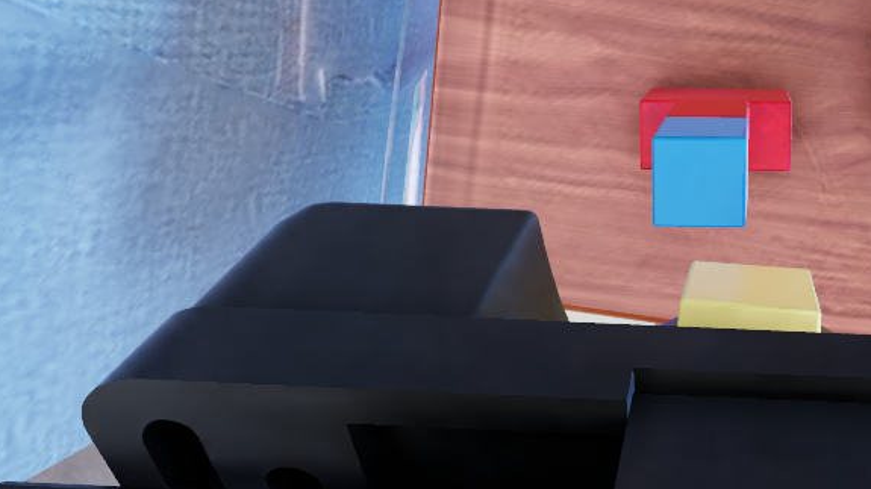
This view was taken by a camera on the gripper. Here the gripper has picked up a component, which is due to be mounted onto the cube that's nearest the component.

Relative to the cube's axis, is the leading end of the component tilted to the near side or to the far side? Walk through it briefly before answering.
Leading end at (746, 321)
10 mm back along its center line: (746, 337)
If it were straight, that would be at (745, 344)
The difference has a component of 6.1 px to the near side
At about 3.97 px/mm, that's 6.1 / 3.97 = 1.5 mm
Its rear end leans asin(1.5 / 10) = 9° that way, so its leading end points to the far side
=> Far side

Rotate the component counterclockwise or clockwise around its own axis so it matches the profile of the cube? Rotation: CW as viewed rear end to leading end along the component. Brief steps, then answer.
Across its leading end, its midline runs from (686, 316) to (806, 326)
Matched to the cube, that would run from (685, 320) to (806, 322)
So it's rolled about 3° clockwise
=> Counterclockwise

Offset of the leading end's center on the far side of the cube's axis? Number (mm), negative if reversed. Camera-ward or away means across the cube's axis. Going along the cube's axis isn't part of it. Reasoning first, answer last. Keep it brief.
Leading end at (746, 321), cube at (698, 183)
Gap along the axis ≈ 35.9 mm
Pushed straight on, it lands at (746, 259)
Its miss has a component of 70.7 px to the far side
Scale that way ≈ 3.13 px/mm
Offset = 70.7 / 3.13 = 22.6 mm
=> 22.6
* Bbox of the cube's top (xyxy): [651, 136, 747, 229]
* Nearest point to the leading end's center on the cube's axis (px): (687, 228)
